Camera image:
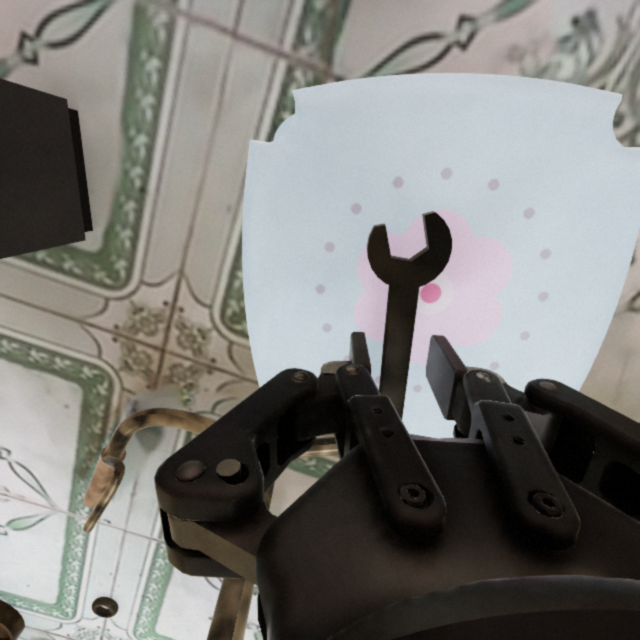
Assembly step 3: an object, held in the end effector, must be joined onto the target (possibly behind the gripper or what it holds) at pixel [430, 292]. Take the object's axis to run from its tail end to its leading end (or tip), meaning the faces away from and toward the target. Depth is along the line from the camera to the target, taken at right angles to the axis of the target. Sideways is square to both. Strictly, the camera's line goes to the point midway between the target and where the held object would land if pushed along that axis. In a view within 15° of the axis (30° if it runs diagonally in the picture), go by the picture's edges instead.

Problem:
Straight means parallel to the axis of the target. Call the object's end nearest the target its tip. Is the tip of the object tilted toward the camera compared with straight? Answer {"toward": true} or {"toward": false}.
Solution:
{"toward": true}

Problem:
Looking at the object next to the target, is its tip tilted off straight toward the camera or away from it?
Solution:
Its tip is tilted off toward the camera.

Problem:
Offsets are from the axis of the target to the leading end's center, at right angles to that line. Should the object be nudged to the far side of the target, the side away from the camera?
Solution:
No

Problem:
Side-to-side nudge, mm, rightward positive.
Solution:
31.3 mm

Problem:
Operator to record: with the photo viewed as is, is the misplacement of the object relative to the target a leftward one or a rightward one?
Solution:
Leftward
